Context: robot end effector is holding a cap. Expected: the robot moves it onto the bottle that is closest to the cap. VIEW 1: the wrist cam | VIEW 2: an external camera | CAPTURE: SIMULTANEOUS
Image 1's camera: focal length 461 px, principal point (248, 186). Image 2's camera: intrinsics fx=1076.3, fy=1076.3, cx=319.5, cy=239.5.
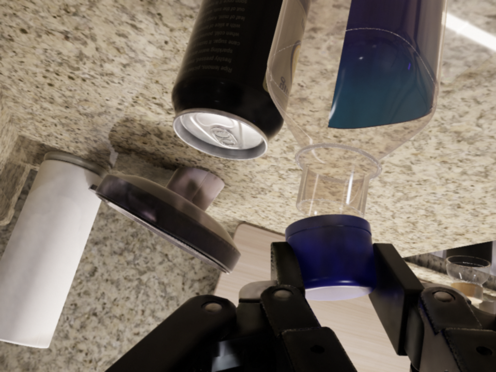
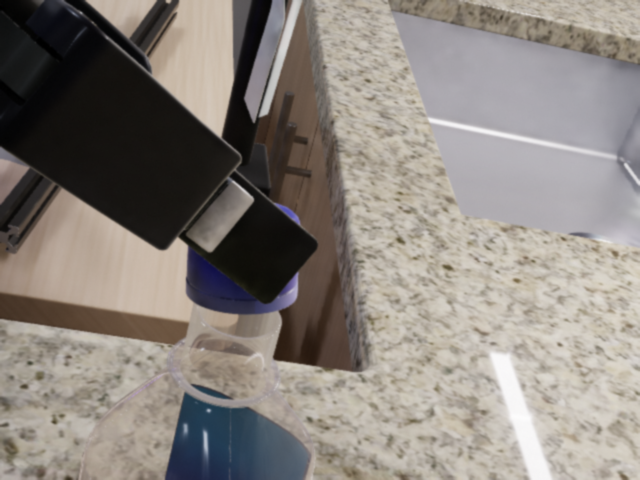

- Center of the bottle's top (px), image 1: (329, 211)
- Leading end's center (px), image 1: (327, 229)
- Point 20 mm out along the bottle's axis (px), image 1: (320, 264)
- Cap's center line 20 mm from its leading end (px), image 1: (332, 283)
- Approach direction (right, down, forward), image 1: [0.22, -0.91, 0.34]
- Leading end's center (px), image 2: (241, 293)
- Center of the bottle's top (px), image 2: (237, 313)
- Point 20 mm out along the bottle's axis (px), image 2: (252, 253)
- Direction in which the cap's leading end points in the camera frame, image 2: [-0.07, 0.94, 0.33]
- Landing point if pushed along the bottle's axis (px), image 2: (236, 313)
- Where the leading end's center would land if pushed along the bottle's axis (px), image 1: (330, 211)
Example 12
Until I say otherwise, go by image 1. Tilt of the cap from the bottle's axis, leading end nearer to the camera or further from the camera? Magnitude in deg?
Further, 3 degrees
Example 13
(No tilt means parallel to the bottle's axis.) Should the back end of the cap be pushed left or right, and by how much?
Left, 14°
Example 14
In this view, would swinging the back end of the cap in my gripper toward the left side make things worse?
No
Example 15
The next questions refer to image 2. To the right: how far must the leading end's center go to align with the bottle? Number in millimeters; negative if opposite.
0.3
